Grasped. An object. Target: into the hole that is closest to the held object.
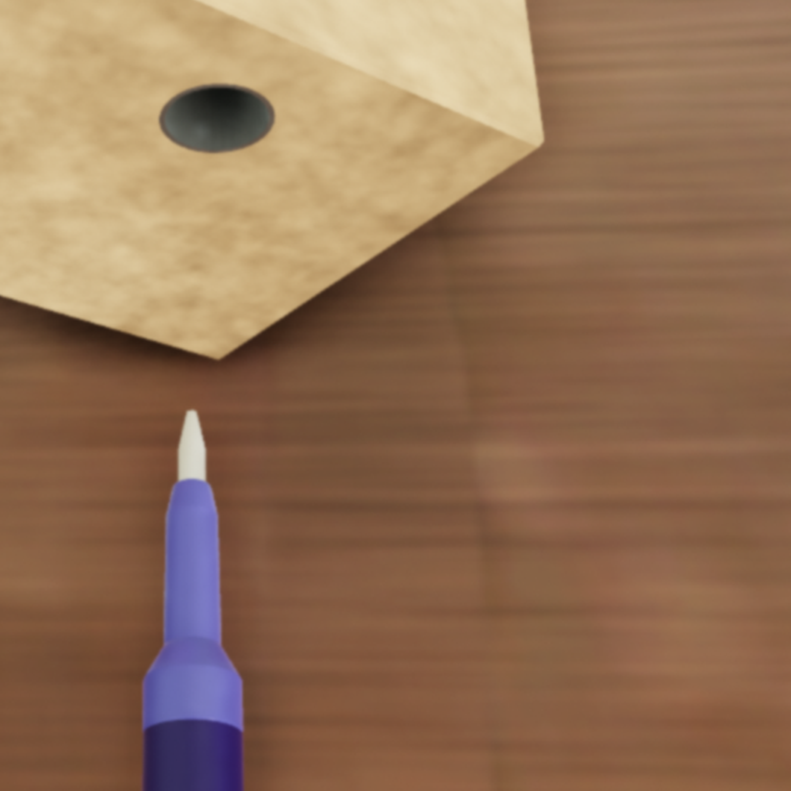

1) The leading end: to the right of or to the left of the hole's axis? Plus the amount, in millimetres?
2.0 mm left
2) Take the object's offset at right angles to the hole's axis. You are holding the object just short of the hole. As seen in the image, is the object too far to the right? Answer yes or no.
No
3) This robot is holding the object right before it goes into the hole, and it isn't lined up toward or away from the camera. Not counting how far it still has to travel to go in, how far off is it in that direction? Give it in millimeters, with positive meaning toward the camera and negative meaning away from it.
+3.2 mm
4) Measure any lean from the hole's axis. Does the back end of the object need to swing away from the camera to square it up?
Yes
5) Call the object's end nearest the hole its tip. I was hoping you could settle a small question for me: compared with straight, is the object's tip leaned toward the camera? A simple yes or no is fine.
No
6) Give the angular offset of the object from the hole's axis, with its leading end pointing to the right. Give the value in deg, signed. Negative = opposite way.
0.5
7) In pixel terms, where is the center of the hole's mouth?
(216, 119)
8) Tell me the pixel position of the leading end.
(191, 412)
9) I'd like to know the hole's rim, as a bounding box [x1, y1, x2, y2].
[165, 87, 269, 149]
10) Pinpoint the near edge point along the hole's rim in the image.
(216, 87)
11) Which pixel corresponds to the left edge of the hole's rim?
(164, 121)
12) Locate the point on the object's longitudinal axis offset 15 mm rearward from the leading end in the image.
(192, 647)
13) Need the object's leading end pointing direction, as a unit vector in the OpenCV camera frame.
[0.02, -0.86, 0.51]
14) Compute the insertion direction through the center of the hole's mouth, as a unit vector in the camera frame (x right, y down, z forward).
[0.01, -0.91, 0.42]
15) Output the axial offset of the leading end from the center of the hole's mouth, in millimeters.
23.7
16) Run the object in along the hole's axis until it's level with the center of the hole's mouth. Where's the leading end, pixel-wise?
(187, 92)
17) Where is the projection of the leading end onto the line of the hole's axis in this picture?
(224, 433)
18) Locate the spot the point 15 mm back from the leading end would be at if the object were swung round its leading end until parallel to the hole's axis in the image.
(195, 655)
